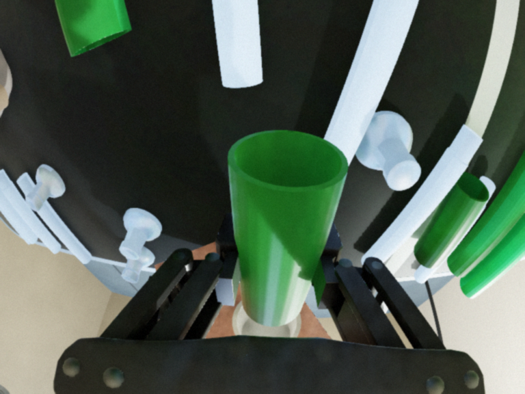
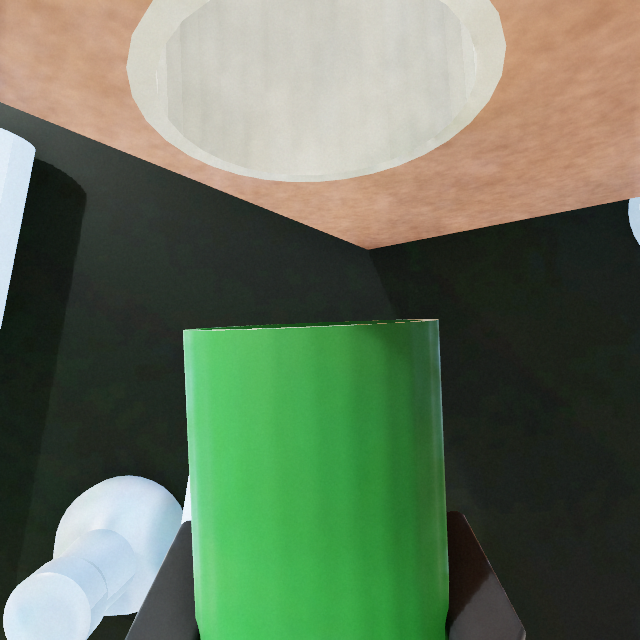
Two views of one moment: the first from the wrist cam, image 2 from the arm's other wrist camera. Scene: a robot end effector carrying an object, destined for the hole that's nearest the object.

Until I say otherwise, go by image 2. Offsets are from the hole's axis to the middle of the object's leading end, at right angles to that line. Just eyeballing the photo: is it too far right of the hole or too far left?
It's too far left.

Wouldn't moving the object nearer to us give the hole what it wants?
Yes

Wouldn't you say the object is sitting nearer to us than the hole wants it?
No

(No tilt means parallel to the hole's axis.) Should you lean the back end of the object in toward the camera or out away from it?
toward
